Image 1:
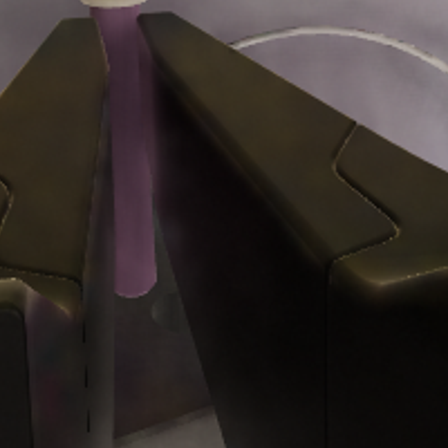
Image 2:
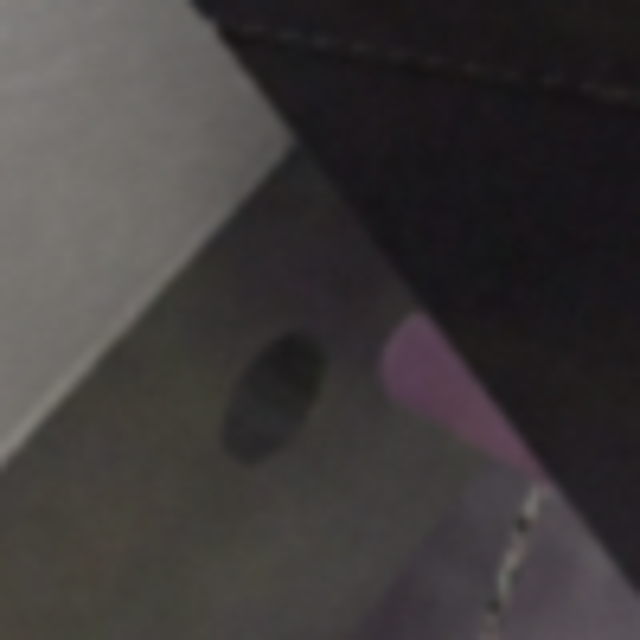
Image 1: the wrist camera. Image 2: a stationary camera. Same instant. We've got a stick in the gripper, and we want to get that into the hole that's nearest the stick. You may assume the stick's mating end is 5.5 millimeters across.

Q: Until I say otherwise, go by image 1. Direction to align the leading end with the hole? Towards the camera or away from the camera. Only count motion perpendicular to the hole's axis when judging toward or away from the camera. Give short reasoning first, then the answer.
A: Image 1: leading end at (131, 286), hole at (189, 311)
Image 2: leading end at (404, 350), hole at (274, 398)
Let g be the gap along the axis, d the offset away from image 1's camera, and s the offset to the right in image 1
s ≈ -6.2 mm
In image 1 it looks 2.3 mm out along the axis: 0.87 g + 0.49 d + 0.01 s = 2.3
In image 2 it looks -6.2 mm across the axis (down is positive): 0.7 d + 0.72 s = -6.2
Solving: g = 4.1 mm, d = -2.5 mm
So: Away
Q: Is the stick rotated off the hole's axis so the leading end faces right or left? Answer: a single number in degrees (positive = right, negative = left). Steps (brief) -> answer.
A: Leading end at (131, 286)
30 mm back along its center line: (115, 11)
If it were straight, that would be at (115, 10)
The difference has a component of 0.1 px right
At about 9.07 px/mm, that's 0.1 / 9.07 = 0.0 mm
Its back end leans asin(0.0 / 30) = 0° that way
So: 0
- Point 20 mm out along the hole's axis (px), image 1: (178, 129)
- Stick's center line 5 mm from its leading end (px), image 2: (475, 388)
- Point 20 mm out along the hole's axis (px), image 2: (573, 579)
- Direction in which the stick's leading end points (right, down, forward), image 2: [-0.77, -0.41, 0.49]
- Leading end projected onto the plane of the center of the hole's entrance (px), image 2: (349, 319)
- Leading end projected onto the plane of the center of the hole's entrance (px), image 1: (133, 325)
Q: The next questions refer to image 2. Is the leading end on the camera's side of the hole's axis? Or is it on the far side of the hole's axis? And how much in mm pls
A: Far side, 2.9 mm
